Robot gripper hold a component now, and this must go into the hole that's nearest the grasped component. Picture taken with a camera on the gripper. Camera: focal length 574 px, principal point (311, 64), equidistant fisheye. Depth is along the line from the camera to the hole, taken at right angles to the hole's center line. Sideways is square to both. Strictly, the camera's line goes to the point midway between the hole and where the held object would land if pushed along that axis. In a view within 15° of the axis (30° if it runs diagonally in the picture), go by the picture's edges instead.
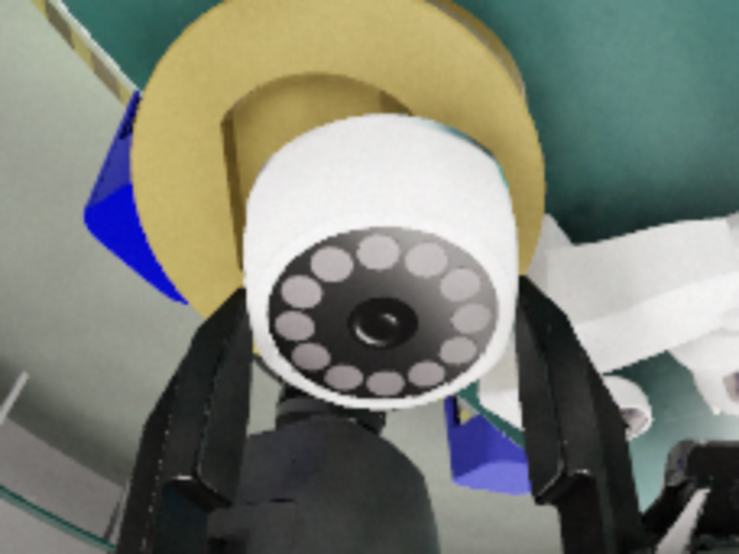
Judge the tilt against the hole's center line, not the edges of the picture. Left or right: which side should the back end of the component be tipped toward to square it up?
Left

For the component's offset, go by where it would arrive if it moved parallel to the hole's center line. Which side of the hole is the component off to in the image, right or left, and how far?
Right, 24 mm
